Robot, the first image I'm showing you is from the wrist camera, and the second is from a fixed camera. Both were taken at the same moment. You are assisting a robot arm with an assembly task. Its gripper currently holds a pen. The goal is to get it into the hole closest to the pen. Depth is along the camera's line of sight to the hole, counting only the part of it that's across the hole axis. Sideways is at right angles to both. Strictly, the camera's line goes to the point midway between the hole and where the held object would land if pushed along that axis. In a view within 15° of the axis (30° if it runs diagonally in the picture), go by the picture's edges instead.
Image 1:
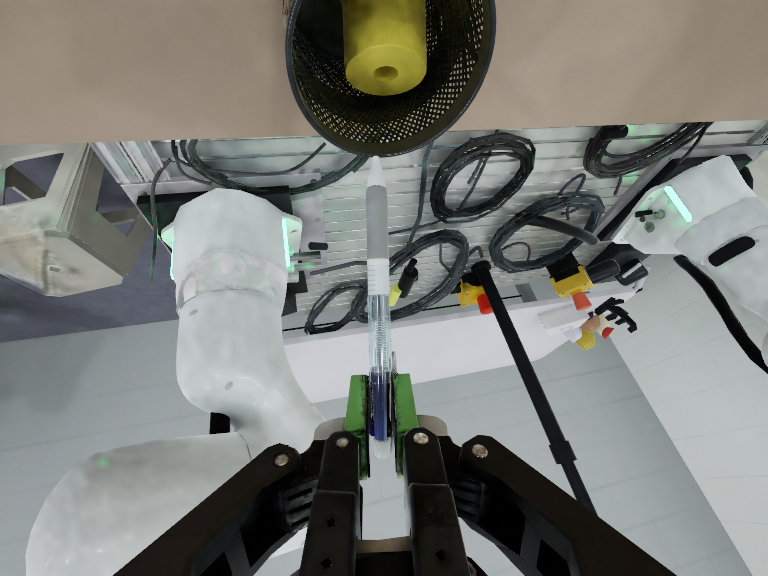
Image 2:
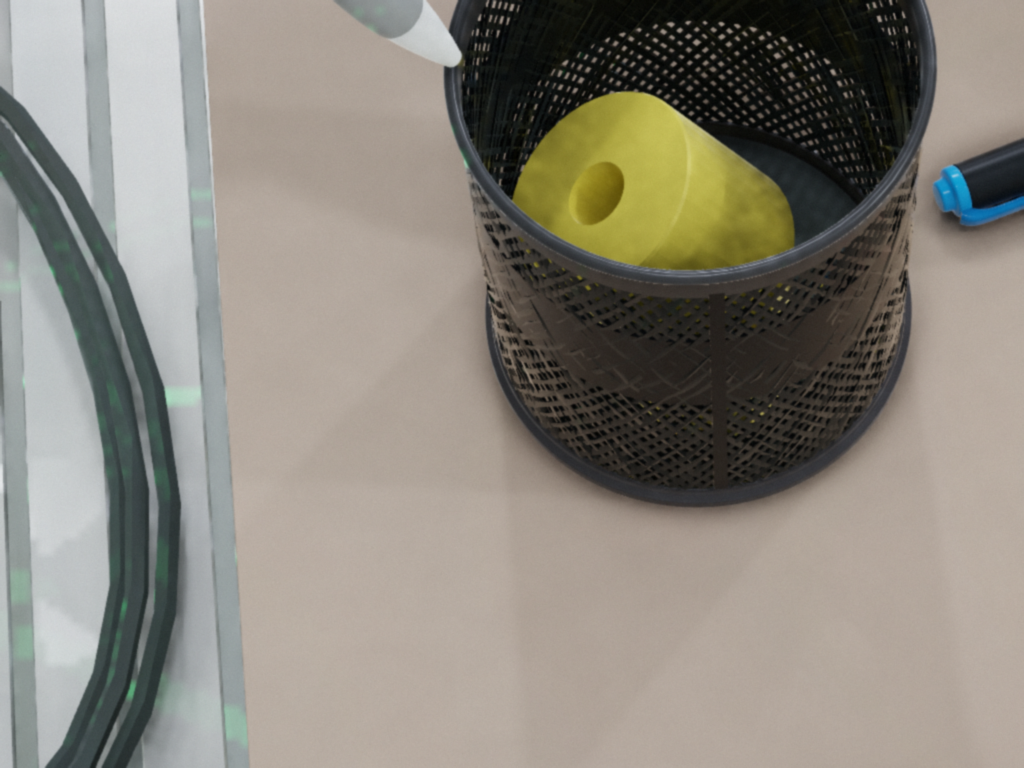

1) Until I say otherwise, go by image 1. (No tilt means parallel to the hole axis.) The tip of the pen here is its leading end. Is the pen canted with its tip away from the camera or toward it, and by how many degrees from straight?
Tip away from the camera, 5°

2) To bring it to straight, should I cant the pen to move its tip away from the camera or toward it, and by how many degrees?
Tip toward the camera, 5°

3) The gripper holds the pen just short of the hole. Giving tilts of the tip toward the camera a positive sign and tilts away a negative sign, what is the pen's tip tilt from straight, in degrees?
-5°

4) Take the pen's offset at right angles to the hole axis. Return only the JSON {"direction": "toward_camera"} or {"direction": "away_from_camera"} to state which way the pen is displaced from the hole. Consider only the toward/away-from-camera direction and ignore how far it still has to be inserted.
{"direction": "toward_camera"}

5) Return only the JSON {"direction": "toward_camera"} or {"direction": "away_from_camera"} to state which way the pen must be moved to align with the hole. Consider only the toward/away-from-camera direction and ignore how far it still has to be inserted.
{"direction": "away_from_camera"}

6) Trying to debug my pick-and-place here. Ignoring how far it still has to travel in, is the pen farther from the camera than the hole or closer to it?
Closer

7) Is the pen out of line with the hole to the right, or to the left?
left

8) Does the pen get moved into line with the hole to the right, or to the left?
right
